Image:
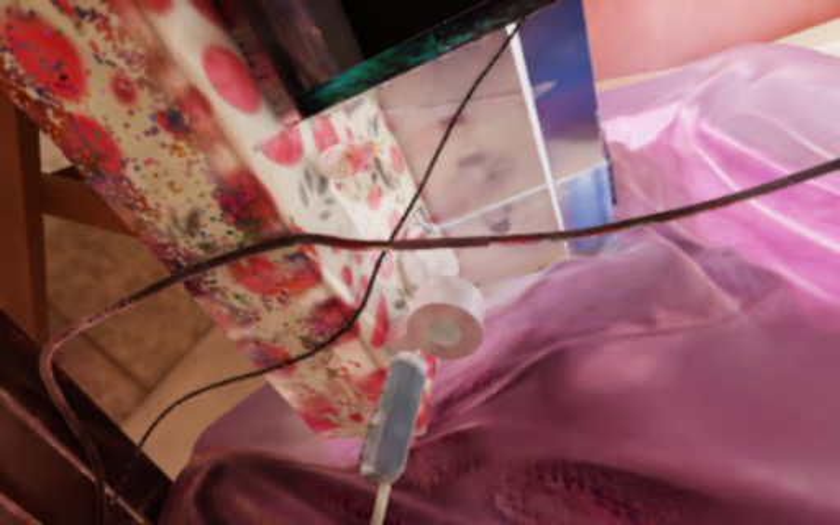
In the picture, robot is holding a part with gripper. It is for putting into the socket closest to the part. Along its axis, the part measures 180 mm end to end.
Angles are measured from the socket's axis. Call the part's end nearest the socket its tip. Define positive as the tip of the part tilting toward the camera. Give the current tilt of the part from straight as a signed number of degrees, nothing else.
10

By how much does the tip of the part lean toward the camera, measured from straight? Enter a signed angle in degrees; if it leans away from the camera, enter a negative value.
10°

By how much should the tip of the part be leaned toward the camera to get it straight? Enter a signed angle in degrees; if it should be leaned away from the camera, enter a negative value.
-10°

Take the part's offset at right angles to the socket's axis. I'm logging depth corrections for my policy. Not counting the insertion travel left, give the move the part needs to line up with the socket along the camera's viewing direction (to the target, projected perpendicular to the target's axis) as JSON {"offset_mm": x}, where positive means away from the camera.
{"offset_mm": 6.3}

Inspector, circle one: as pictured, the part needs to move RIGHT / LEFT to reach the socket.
Right
